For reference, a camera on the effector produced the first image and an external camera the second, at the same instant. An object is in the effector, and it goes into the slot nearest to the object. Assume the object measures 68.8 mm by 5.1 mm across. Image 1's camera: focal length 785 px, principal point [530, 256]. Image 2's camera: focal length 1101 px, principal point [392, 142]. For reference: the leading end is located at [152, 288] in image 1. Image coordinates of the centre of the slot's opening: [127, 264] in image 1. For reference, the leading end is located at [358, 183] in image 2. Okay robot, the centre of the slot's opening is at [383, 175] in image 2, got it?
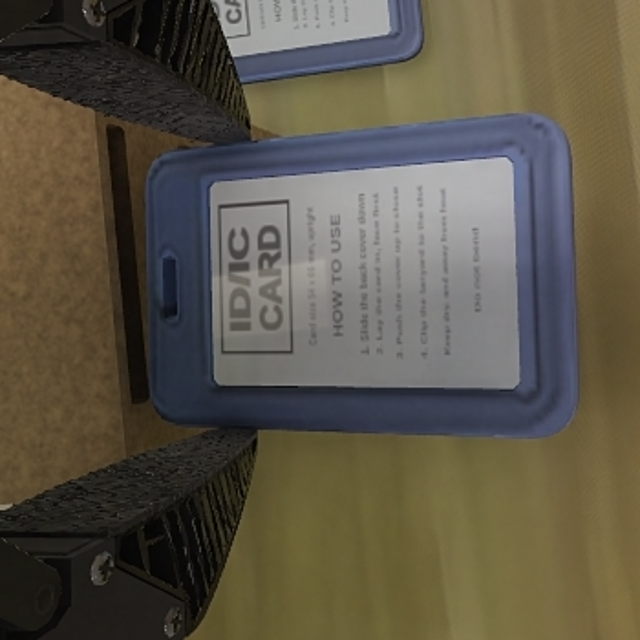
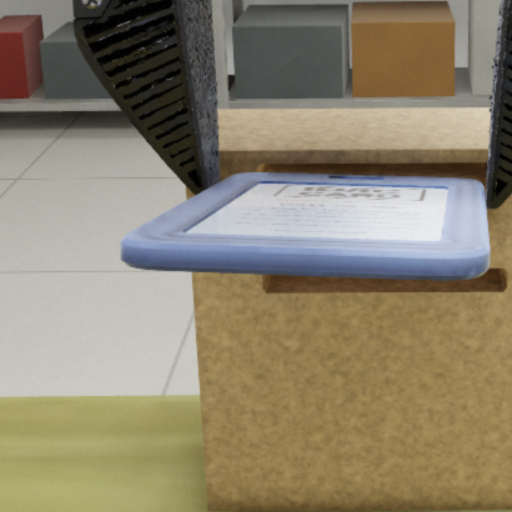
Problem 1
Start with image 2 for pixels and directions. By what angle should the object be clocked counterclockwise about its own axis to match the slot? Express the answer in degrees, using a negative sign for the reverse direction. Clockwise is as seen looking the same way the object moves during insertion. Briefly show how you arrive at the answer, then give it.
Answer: Across its leading end, its midline runs from [251, 180] to [468, 186]
Matched to the slot, that would run from [251, 182] to [468, 184]
So it's rolled about 1° clockwise
So: +1
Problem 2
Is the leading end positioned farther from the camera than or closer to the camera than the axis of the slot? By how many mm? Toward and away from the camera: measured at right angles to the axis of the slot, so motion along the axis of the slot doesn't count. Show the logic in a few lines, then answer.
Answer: Image 2: leading end at [358, 183], slot at [383, 175]
Image 1: leading end at [152, 288], slot at [127, 264]
Let g be the gap along the axis, d the offset away from image 2's camera, and s the offset to the right in image 2
s ≈ -6.7 mm
In image 2 it looks 2.4 mm out along the axis: 0.33 g + 0.94 d + 0.03 s = 2.4
In image 1 it looks 4.7 mm out along the axis: 0.84 g + 0.54 d + 0.08 s = 4.7
Solving: g = 5.8 mm, d = 0.7 mm
So: 0.7 mm farther
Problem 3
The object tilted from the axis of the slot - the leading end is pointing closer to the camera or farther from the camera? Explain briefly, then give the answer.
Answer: If it were straight, the object would be seen about 20° from end-on
It's seen about 9° from end-on
Its rear end leans 20 - 9 = 11° closer to the camera, so its leading end points farther from the camera
So: Farther
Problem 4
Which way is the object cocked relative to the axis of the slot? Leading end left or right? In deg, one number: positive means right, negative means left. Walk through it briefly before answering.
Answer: Leading end at [358, 183]
50 mm back along its center line: [337, 210]
If it were straight, that would be at [351, 255]
The difference has a component of 17.5 px left
At about 4.3 px/mm, that's 17.5 / 4.3 = 4.1 mm
Its rear end leans asin(4.1 / 50) = 5° that way, so its leading end points right
So: +5
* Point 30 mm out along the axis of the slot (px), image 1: [240, 251]
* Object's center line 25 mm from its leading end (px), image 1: [234, 285]
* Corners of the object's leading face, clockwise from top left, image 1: [142, 168], [157, 170], [162, 406], [146, 409]
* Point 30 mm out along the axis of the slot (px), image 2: [382, 214]
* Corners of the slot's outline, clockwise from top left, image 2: [256, 164], [510, 162], [509, 187], [257, 189]
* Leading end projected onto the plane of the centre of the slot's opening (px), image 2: [359, 176]
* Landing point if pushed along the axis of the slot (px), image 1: [130, 290]
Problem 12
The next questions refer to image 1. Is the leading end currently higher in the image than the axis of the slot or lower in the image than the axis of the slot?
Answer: Lower
